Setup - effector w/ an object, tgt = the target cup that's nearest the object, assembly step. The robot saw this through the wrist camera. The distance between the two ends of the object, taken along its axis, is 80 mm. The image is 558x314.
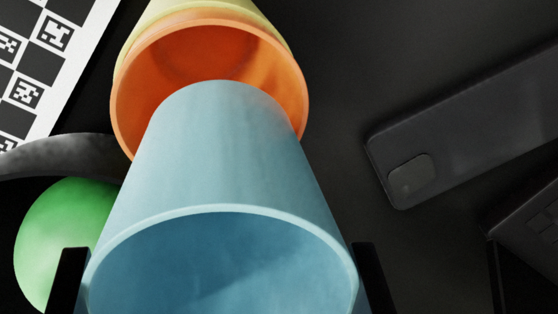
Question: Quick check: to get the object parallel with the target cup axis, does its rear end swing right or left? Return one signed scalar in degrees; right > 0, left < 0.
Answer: +4
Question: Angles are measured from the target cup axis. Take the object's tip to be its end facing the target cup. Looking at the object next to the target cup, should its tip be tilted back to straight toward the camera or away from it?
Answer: Its tip should be tilted back away from the camera.
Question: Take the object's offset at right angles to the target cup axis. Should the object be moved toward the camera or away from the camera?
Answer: toward the camera
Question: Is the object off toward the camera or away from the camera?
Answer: away from the camera
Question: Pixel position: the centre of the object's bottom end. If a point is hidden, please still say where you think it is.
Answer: (220, 141)
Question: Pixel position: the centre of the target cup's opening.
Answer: (211, 115)
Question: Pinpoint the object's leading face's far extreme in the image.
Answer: (226, 195)
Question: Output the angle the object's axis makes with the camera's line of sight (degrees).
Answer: 35°
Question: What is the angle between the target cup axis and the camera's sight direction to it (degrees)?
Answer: 30°
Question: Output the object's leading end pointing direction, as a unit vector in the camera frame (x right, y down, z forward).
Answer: [-0.07, -0.63, 0.78]
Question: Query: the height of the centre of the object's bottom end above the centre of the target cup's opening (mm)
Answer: 4.6 mm
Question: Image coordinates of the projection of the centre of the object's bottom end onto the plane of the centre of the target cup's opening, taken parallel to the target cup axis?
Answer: (220, 135)
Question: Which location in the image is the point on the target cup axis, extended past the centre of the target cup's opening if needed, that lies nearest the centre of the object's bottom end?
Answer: (212, 121)
